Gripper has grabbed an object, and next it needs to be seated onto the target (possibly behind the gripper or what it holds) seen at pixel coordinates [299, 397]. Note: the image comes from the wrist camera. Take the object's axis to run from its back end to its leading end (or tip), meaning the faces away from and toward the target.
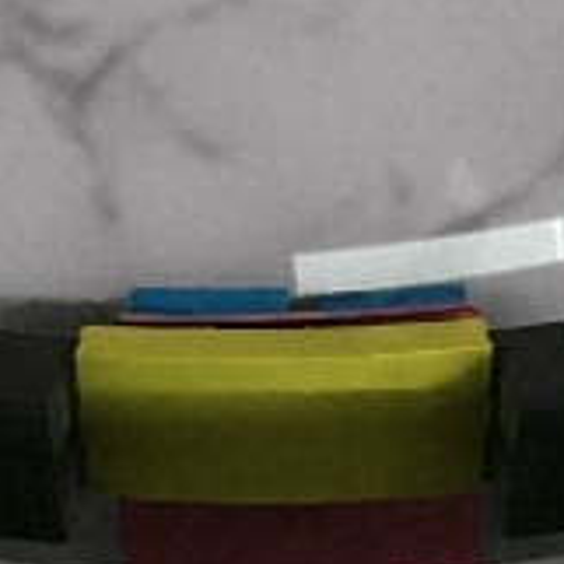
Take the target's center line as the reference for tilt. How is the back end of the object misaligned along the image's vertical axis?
Tilted down

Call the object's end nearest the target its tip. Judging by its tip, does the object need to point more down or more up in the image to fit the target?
down

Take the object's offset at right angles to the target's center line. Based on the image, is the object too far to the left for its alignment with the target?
Yes

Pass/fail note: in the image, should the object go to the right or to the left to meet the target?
To the right

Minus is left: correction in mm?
1.7 mm
